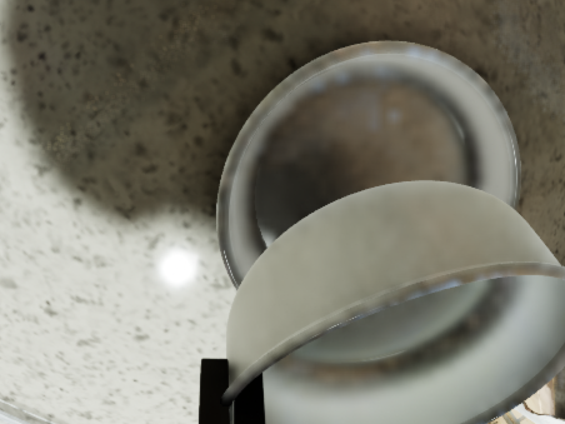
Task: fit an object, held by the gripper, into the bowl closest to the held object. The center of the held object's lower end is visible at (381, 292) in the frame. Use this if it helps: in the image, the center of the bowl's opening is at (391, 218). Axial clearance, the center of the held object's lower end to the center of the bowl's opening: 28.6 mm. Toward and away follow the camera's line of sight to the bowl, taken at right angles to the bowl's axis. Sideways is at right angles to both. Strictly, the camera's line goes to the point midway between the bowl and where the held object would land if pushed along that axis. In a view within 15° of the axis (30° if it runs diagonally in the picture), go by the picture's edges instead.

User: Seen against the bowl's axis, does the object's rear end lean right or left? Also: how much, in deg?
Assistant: left, 12°
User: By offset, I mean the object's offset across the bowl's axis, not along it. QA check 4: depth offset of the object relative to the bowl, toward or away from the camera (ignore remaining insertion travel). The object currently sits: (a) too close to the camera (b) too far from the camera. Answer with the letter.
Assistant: b
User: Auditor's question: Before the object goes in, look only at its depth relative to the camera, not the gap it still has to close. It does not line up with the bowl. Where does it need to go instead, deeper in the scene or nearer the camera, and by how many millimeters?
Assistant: Nearer the camera, 1.4 mm
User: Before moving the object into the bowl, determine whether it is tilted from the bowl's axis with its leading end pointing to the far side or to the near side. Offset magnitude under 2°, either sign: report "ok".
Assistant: near side
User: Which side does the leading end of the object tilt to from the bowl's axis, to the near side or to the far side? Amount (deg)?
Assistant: near side, 11°
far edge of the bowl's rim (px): (453, 306)
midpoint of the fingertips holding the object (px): (231, 381)
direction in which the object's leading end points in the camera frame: [-0.09, -0.68, 0.73]
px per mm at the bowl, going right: 2.5
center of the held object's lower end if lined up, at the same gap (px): (424, 253)
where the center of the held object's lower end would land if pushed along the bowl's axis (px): (354, 252)
